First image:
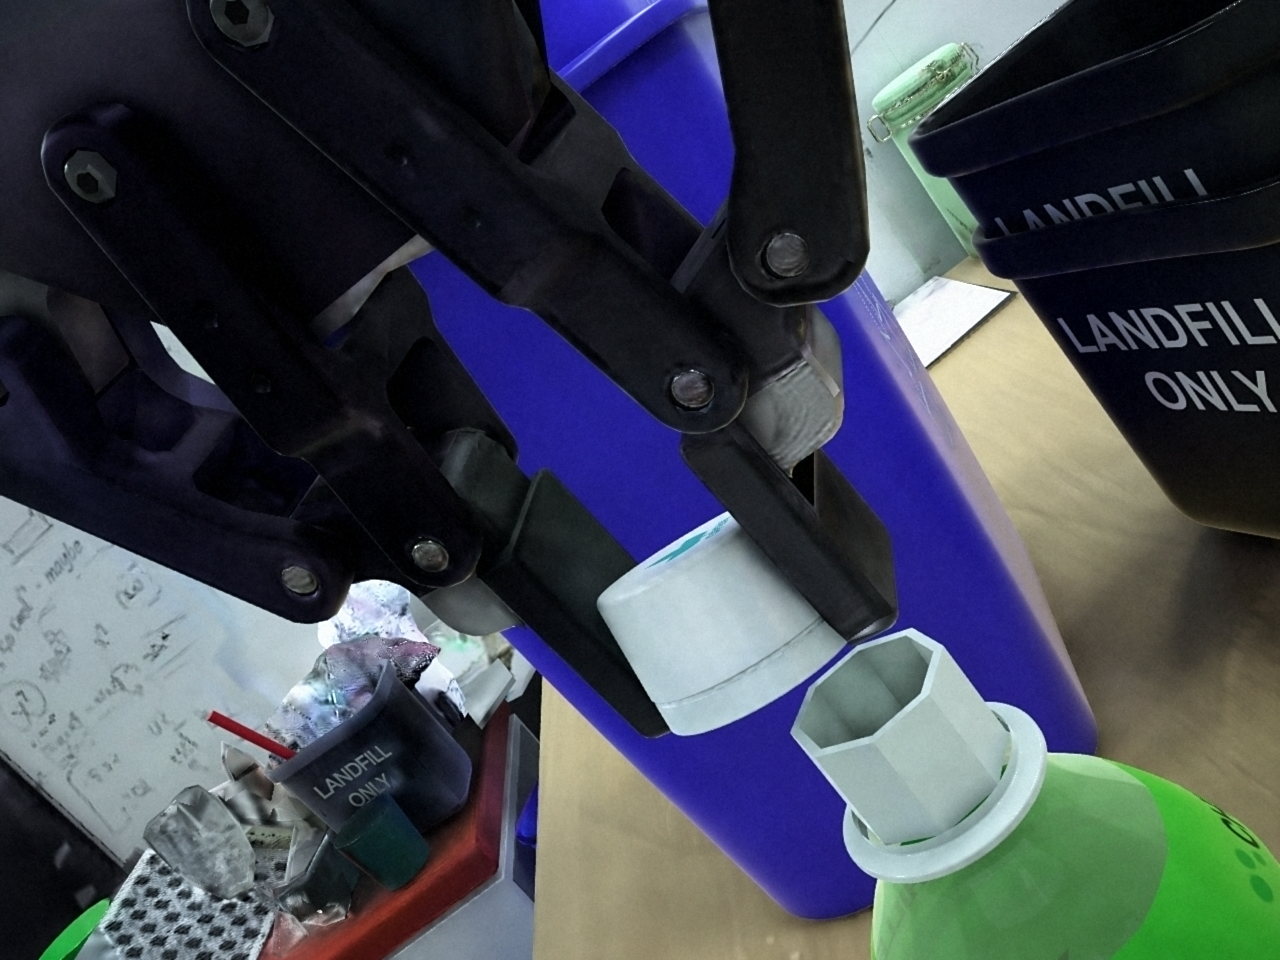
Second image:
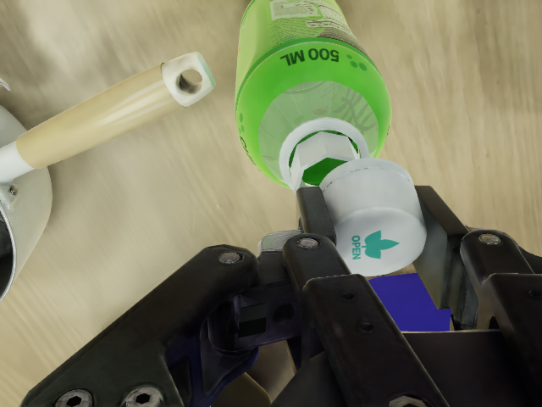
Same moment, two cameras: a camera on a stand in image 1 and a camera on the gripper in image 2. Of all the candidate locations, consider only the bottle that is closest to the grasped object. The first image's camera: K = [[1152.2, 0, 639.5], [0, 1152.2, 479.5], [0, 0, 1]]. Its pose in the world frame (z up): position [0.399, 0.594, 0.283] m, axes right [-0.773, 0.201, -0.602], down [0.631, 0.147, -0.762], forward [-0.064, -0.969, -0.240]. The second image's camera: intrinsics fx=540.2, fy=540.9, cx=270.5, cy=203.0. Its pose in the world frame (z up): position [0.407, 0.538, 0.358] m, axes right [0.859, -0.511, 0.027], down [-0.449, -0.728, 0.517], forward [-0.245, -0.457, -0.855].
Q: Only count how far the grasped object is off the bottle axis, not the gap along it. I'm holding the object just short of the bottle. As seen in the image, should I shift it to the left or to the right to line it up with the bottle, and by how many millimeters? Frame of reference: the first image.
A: To the right, 9.6 mm
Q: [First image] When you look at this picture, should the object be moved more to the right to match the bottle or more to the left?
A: right
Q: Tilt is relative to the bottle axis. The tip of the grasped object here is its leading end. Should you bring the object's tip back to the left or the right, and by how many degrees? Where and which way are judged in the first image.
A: The right, 7°
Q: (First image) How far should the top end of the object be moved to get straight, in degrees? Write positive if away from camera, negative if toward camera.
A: -12°
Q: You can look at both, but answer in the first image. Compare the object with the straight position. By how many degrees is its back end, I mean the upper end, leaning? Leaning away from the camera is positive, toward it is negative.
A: +12°
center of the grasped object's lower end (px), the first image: (764, 674)
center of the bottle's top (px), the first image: (865, 690)
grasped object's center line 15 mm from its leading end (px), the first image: (708, 581)
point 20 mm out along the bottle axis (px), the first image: (782, 582)
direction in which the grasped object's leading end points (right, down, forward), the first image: [0.52, 0.85, 0.03]
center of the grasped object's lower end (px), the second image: (364, 194)
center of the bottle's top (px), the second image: (330, 186)
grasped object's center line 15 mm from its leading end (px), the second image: (371, 230)
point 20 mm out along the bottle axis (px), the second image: (338, 220)
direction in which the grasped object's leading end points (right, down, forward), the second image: [-0.01, -0.71, 0.70]
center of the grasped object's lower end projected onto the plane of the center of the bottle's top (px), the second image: (358, 177)
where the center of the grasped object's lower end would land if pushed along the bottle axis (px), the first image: (808, 729)
